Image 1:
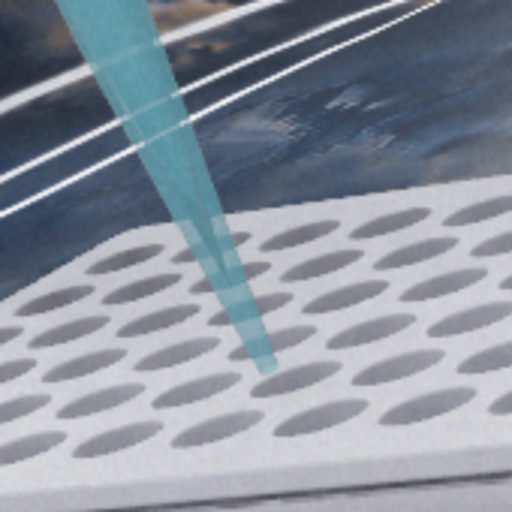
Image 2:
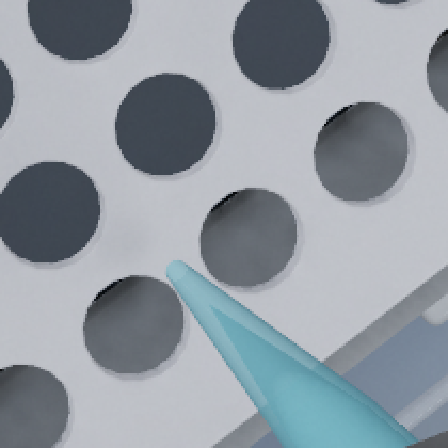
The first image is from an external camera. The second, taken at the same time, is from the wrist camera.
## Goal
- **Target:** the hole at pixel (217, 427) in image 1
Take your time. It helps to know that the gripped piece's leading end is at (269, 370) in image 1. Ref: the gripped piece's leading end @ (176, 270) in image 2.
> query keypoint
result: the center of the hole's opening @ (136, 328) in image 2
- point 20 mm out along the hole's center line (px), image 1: (139, 188)
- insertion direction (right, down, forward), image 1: [0.30, 0.93, 0.20]
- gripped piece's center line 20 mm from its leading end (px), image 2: (276, 371)
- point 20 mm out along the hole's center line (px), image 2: (193, 397)
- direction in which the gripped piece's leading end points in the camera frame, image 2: [-0.40, -0.28, 0.87]
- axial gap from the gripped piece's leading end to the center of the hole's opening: 3.4 mm
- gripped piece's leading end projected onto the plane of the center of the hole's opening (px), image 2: (166, 261)
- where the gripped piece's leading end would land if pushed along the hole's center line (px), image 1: (282, 410)
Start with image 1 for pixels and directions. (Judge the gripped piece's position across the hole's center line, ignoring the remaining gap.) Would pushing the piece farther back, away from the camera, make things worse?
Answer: No
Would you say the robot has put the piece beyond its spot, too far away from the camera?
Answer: No
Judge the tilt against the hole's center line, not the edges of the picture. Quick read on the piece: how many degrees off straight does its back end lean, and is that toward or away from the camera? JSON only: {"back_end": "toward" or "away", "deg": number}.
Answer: {"back_end": "toward", "deg": 9}
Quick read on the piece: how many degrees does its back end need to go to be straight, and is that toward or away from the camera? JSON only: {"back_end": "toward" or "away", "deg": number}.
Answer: {"back_end": "away", "deg": 9}
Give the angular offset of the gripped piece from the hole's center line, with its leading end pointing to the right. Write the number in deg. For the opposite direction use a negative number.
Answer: 6
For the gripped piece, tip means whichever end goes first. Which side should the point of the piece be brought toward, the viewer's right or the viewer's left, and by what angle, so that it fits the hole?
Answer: The viewer's left, 6°
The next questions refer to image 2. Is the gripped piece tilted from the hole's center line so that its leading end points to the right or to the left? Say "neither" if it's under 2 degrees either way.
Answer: left
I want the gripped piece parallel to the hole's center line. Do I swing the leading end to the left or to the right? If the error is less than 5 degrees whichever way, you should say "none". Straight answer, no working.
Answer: right
